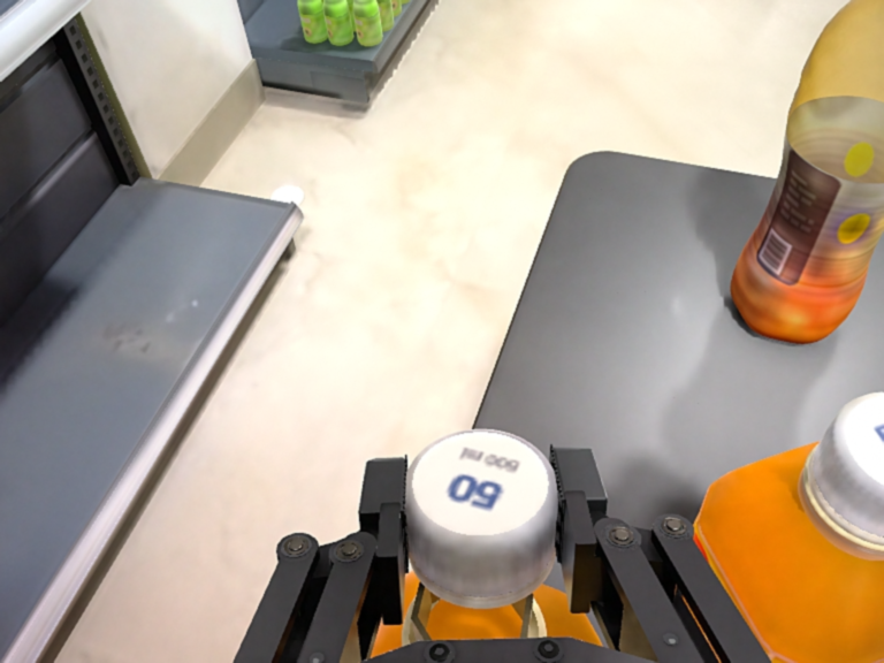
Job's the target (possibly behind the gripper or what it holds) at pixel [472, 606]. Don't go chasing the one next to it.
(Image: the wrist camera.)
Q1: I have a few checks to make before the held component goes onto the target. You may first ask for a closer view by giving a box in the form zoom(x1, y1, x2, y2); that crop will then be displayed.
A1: zoom(240, 333, 570, 663)
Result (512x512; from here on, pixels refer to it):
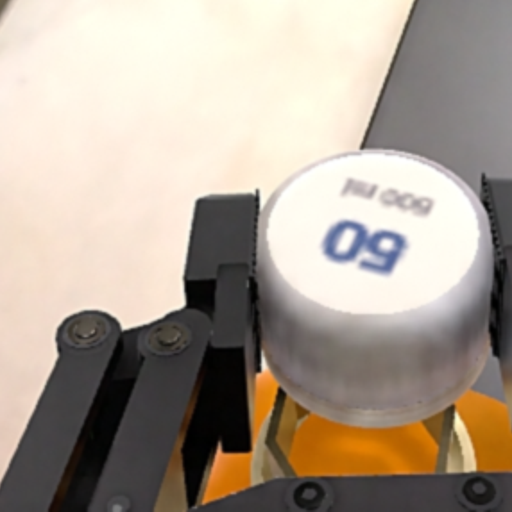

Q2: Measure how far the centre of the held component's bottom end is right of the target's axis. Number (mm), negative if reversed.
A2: 2.5

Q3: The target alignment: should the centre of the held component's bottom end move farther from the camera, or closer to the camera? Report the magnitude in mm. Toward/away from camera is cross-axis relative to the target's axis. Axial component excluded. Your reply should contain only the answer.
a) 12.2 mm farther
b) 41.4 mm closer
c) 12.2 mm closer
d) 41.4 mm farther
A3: c

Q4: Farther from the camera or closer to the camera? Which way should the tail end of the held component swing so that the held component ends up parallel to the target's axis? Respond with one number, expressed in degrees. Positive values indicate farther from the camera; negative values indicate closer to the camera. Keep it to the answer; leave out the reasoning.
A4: -13
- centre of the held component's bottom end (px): (374, 327)
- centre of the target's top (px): (360, 424)
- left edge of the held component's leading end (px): (260, 330)
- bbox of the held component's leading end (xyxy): [260, 239, 490, 429]
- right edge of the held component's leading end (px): (490, 324)
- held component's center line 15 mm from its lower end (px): (373, 257)
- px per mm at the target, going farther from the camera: 7.2
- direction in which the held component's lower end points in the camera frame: [0.04, 0.79, 0.61]
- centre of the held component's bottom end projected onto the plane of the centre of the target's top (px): (375, 339)
